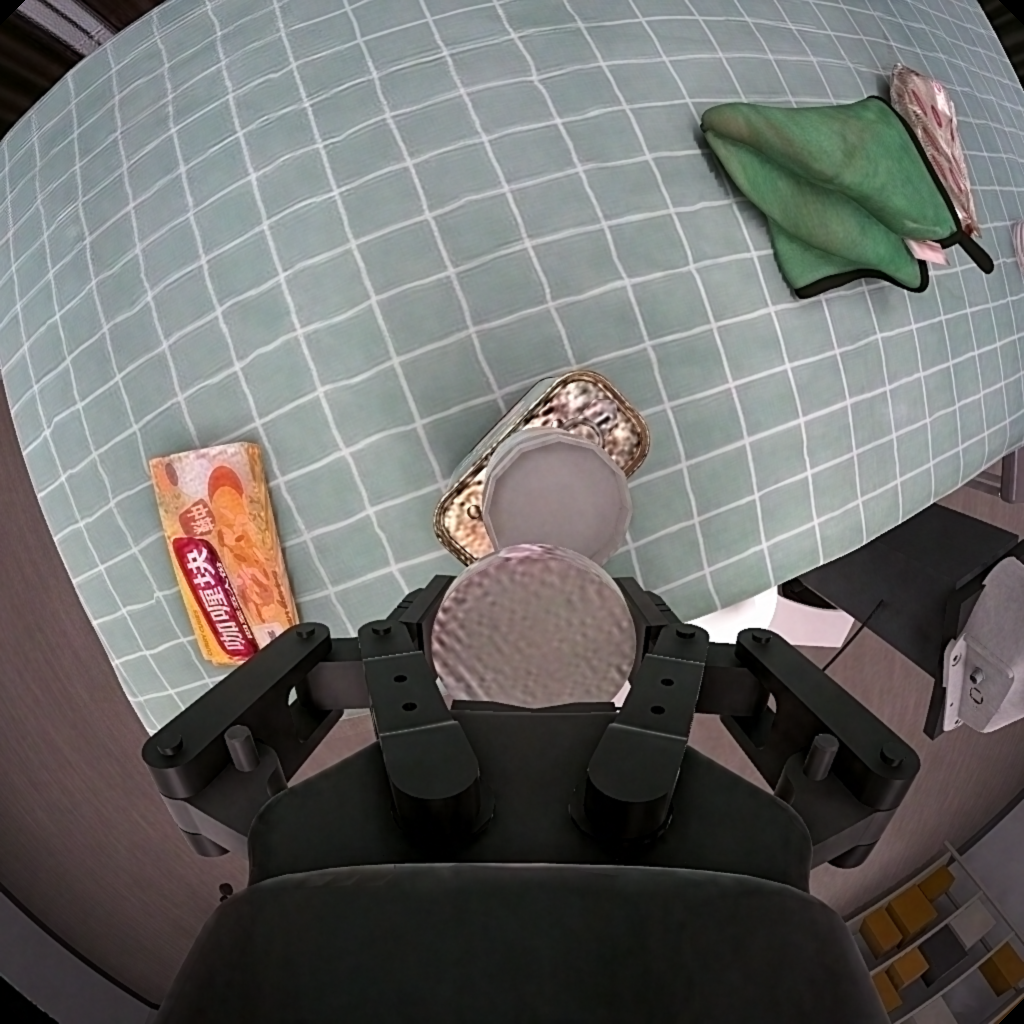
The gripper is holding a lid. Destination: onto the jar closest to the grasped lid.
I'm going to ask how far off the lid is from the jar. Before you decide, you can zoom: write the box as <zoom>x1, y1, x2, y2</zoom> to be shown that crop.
<zoom>350, 350, 810, 810</zoom>
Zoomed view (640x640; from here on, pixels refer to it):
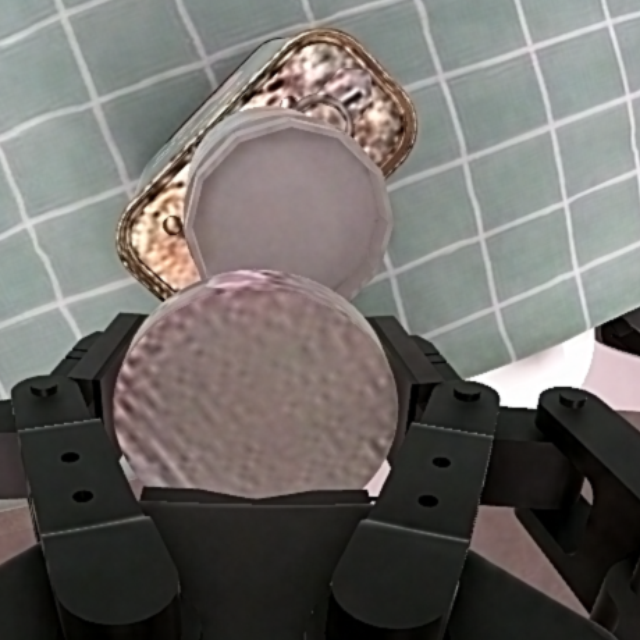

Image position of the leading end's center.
(255, 396)

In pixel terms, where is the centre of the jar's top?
(292, 226)

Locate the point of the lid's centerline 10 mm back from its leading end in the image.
(255, 422)

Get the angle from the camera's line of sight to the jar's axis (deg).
18

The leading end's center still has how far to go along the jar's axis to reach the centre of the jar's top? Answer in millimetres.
28.6 mm

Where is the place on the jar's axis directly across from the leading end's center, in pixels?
(315, 267)

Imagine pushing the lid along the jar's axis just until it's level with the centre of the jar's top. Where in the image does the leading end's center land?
(243, 337)

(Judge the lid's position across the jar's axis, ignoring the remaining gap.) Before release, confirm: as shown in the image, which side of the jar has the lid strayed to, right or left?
Left

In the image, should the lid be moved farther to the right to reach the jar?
Yes

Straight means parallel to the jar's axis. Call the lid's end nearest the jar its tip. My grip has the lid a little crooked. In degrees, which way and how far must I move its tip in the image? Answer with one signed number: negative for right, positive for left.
6°

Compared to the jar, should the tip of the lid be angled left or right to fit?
Left.

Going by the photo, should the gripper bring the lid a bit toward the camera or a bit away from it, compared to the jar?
A bit toward the camera, 22.2 mm.

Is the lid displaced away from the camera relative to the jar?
Yes
